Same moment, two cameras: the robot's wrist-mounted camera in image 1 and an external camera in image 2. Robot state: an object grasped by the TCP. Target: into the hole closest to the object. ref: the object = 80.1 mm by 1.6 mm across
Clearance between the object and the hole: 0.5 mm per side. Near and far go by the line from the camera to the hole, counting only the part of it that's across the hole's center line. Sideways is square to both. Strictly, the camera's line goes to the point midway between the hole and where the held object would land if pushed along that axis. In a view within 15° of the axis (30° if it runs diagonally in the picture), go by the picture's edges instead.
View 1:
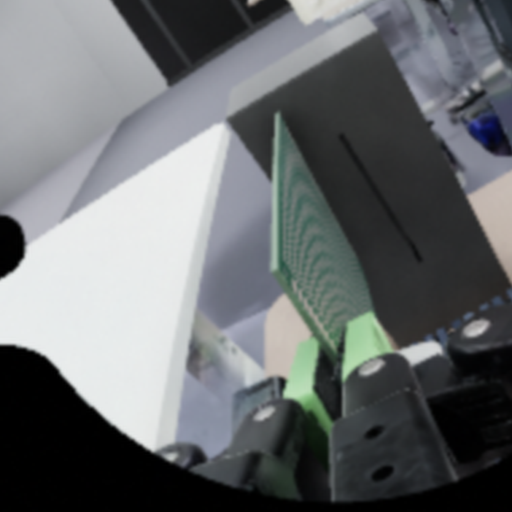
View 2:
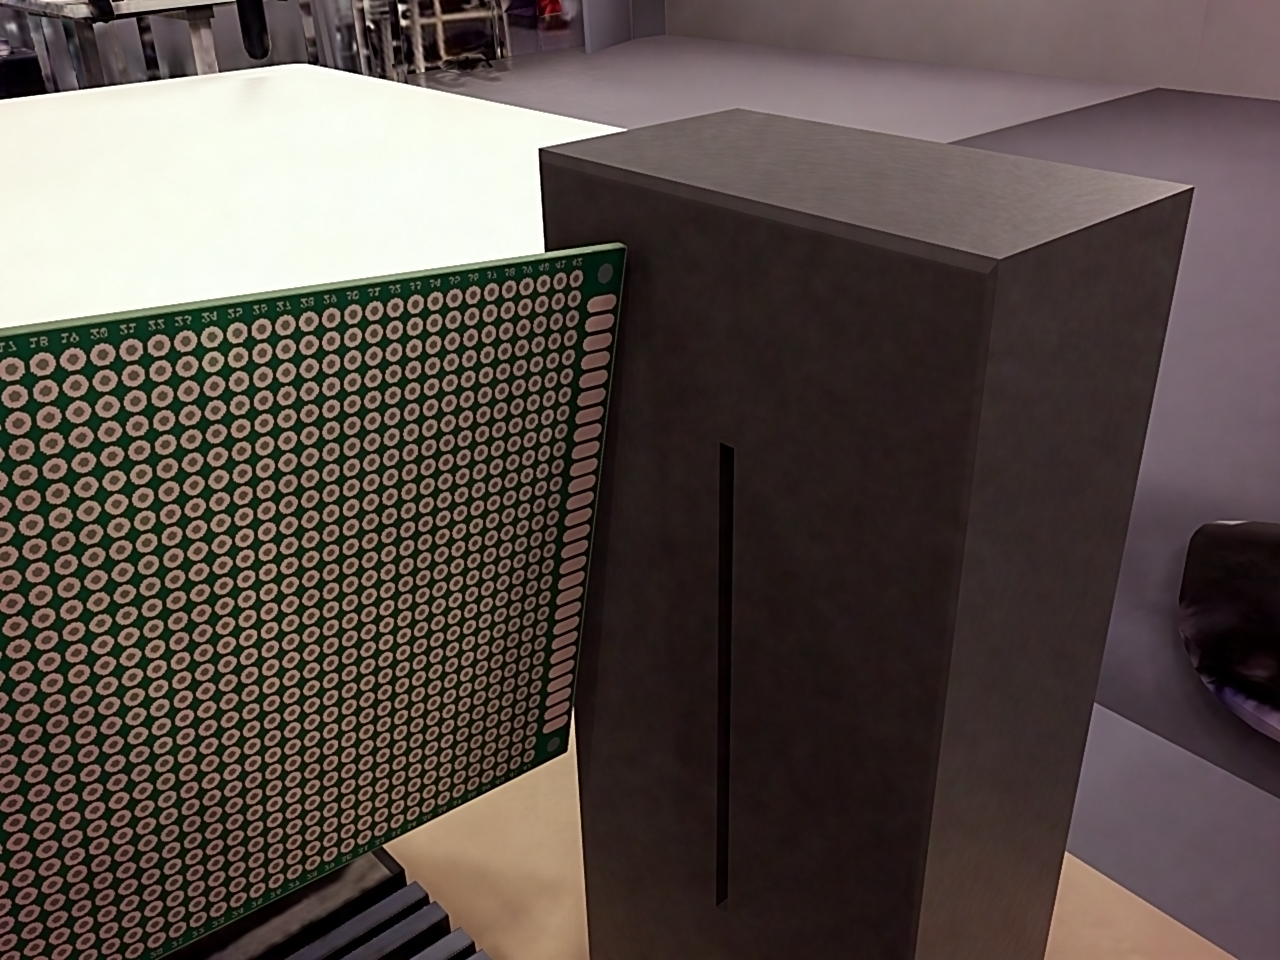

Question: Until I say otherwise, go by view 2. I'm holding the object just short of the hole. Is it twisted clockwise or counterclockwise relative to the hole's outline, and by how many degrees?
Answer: Clockwise, 5 degrees.
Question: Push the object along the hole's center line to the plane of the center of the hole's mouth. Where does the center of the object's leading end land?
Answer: (625, 509)
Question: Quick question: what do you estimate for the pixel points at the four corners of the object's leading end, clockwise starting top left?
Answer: (619, 242), (627, 246), (568, 751), (561, 746)
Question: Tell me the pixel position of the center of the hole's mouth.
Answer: (723, 705)
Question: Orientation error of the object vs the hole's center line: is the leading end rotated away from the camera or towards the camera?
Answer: Away
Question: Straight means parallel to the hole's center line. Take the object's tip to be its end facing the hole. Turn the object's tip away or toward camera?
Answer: toward
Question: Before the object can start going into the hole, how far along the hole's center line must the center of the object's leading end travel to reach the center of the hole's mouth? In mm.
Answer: 6.3 mm
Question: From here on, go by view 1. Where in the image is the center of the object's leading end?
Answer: (320, 195)
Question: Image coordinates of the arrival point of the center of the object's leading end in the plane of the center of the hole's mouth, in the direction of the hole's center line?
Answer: (319, 187)
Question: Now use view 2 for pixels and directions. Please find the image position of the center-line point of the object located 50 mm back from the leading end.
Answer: (255, 640)
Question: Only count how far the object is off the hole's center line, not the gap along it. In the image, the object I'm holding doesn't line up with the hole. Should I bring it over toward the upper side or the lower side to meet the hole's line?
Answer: lower
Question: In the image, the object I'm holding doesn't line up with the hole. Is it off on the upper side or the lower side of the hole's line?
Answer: upper
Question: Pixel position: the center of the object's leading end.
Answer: (591, 524)
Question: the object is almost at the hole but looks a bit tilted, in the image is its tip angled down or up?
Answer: its tip is angled down.
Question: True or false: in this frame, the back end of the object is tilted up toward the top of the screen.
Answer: True
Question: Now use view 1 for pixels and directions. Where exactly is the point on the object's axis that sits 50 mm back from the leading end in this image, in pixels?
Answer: (331, 252)
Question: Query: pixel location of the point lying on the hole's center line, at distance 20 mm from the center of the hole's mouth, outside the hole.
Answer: (393, 228)
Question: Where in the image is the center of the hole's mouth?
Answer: (384, 203)
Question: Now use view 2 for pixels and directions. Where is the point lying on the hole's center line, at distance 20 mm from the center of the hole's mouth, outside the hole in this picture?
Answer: (615, 772)
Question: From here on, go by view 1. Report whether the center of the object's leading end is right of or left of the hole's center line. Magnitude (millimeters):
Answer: Left, 25.4 mm
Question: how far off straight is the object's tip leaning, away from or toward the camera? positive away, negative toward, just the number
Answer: +7°
